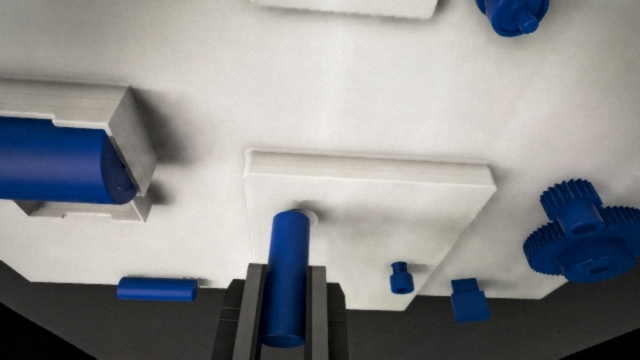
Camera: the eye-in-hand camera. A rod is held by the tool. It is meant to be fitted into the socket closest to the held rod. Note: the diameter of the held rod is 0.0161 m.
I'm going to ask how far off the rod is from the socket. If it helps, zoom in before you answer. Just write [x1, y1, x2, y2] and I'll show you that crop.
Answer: [180, 100, 440, 360]
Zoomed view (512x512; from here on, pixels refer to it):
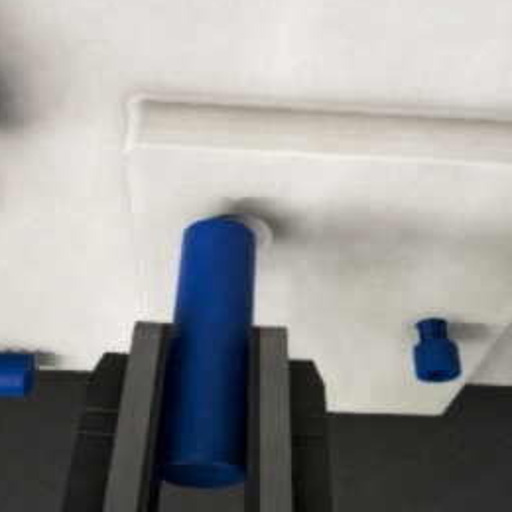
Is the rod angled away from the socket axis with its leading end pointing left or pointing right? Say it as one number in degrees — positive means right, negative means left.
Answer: 1
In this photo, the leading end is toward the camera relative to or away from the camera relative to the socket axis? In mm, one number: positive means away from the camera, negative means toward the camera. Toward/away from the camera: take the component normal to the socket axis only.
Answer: -10.4
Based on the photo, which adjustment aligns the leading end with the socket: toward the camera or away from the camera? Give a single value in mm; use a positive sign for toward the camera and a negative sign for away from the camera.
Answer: -10.4
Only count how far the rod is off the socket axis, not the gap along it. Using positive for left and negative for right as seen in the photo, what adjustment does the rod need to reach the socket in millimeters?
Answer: -3.5 mm
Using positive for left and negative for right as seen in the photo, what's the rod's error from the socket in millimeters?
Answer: +3.5 mm
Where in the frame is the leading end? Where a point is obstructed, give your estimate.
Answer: (219, 237)
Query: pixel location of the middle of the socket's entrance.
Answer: (235, 234)
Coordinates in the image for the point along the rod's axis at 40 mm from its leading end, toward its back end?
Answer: (205, 423)
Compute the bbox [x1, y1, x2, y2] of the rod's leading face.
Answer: [182, 216, 256, 256]
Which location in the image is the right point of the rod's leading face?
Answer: (256, 239)
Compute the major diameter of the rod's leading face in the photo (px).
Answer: 74 px
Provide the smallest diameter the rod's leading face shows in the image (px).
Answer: 40 px
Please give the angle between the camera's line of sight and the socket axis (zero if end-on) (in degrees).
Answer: 57 degrees
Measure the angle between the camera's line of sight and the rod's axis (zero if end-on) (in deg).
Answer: 58 degrees
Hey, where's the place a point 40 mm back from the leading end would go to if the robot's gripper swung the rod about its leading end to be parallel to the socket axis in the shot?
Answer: (208, 423)
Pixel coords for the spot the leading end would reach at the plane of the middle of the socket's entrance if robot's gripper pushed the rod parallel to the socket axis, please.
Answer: (221, 208)
